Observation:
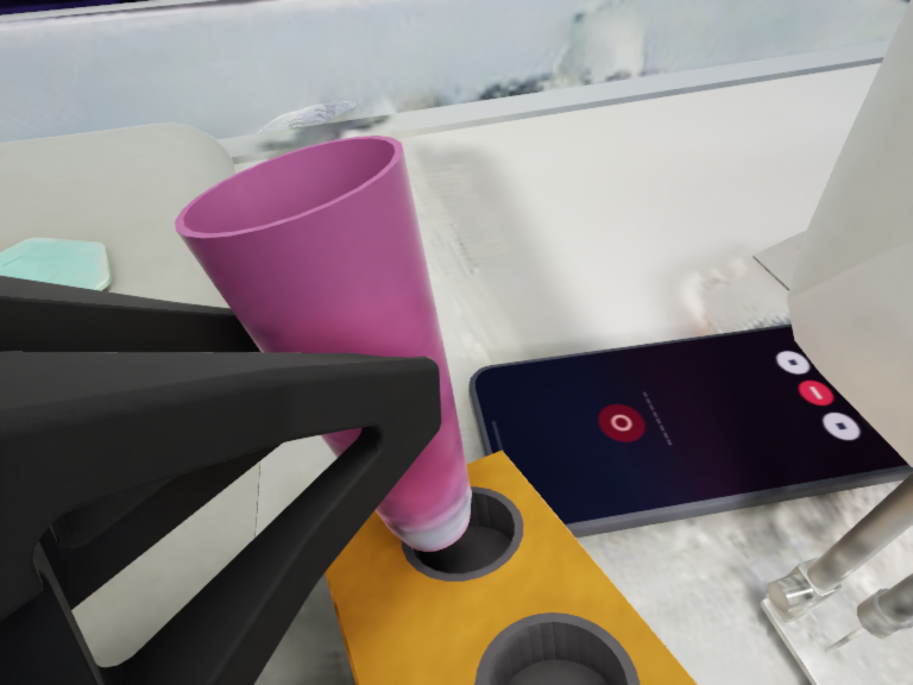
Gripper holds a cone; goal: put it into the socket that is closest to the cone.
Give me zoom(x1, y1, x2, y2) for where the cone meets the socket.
zoom(240, 70, 790, 620)
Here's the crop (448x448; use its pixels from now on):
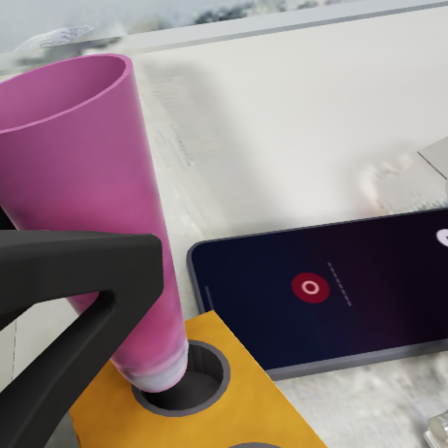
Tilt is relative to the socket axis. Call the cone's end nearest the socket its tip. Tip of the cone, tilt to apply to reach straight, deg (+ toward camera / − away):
6°
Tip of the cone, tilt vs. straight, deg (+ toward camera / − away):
-6°
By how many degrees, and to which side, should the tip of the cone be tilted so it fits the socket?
7° to the left
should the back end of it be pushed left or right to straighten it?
right
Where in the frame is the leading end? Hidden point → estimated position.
(158, 366)
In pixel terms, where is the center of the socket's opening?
(180, 374)
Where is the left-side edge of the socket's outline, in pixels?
(138, 384)
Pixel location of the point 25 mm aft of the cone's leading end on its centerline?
(133, 307)
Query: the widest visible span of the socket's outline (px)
87
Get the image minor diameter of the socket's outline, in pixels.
65
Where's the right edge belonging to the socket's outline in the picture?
(222, 364)
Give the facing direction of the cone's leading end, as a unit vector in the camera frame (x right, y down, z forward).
[0.24, 0.79, 0.56]
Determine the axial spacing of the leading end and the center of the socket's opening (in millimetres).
4.5
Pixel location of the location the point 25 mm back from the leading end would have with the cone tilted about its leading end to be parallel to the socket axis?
(143, 298)
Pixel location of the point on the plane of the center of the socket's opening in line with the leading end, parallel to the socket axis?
(161, 377)
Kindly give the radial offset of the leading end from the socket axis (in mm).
5.8
